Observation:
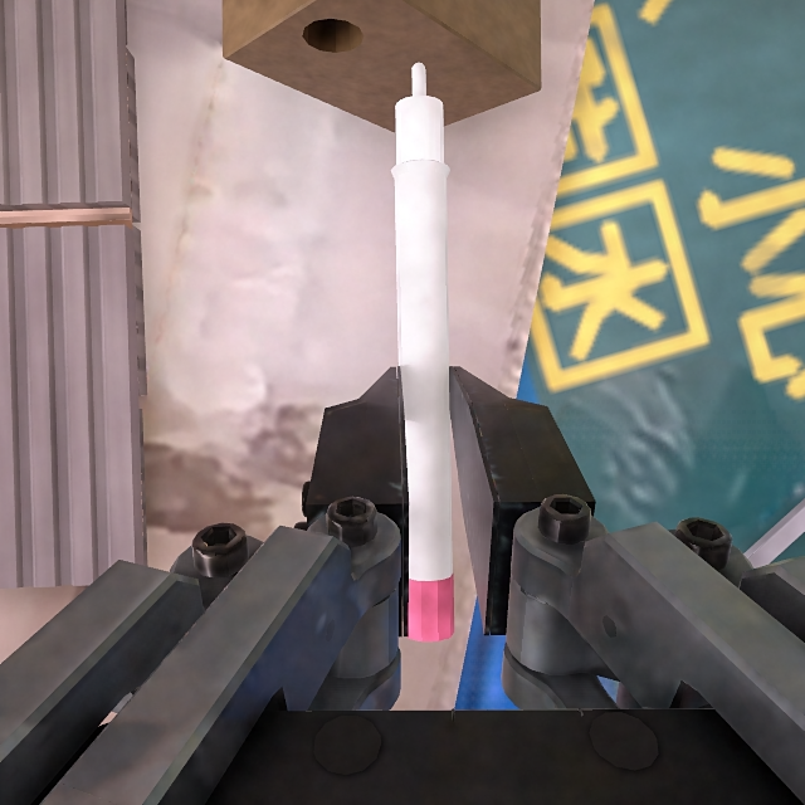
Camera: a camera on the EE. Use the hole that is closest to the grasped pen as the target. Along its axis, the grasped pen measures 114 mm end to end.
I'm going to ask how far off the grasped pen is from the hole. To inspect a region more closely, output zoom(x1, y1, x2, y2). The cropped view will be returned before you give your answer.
zoom(200, 0, 590, 390)
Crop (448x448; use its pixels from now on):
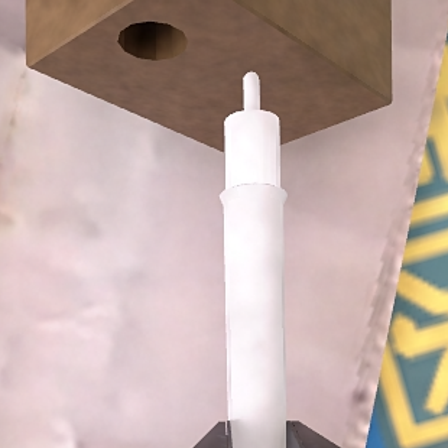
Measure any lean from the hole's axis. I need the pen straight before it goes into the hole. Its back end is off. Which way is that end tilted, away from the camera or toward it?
Away from the camera.
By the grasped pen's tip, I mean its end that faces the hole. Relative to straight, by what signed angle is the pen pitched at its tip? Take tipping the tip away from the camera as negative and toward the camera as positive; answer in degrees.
+2°
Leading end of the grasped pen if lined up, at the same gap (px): (153, 84)
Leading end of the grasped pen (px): (251, 72)
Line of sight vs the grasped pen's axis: 64 deg
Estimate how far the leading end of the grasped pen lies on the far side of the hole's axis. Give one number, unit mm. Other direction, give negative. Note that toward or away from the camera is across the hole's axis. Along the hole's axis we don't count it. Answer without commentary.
-4
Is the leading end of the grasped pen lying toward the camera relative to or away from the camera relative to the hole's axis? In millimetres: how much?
4 mm toward
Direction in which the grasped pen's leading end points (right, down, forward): [-0.02, -1.00, -0.02]
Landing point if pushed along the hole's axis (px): (250, 28)
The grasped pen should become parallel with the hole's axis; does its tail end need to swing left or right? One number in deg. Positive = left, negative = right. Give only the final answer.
+1
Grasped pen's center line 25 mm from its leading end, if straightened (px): (252, 216)
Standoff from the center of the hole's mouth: 8 mm
